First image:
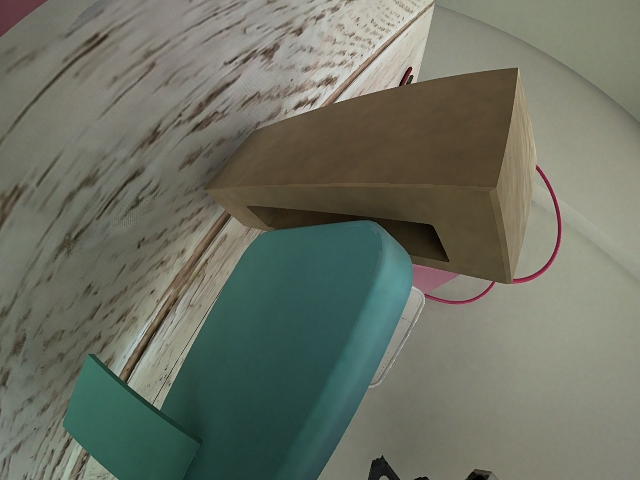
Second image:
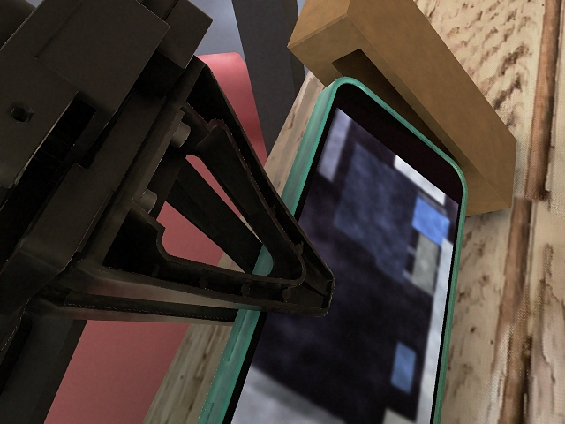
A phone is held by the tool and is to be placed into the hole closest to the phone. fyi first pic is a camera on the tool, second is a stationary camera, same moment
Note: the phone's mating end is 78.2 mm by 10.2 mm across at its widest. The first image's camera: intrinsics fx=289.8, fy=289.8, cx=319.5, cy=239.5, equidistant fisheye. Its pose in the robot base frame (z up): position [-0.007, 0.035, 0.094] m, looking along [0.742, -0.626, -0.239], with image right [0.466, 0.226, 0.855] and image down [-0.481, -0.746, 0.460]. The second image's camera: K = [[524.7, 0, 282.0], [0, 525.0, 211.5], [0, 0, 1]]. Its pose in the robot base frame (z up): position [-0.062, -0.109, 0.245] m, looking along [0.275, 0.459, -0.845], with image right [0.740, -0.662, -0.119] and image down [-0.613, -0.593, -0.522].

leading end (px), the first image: (313, 235)
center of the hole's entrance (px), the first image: (318, 225)
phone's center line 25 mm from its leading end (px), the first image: (274, 308)
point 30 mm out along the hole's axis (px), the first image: (265, 307)
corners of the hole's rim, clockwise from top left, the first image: (244, 204), (432, 223), (450, 263), (267, 226)
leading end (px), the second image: (400, 127)
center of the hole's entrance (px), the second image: (404, 121)
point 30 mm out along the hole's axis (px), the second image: (391, 178)
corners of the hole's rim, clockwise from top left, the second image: (330, 63), (360, 48), (467, 172), (438, 179)
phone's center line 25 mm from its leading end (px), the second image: (390, 172)
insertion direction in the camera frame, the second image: [0.28, -0.83, 0.48]
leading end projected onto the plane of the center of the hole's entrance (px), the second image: (402, 120)
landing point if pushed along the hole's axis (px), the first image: (320, 225)

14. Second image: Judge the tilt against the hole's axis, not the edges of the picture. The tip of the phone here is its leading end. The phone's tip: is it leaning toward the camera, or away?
away

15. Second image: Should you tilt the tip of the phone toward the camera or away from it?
toward

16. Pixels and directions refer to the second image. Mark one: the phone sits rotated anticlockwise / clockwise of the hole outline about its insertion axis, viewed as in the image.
anticlockwise

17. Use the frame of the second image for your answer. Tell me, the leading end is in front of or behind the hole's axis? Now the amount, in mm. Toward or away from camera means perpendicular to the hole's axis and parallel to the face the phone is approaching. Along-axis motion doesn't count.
0 mm
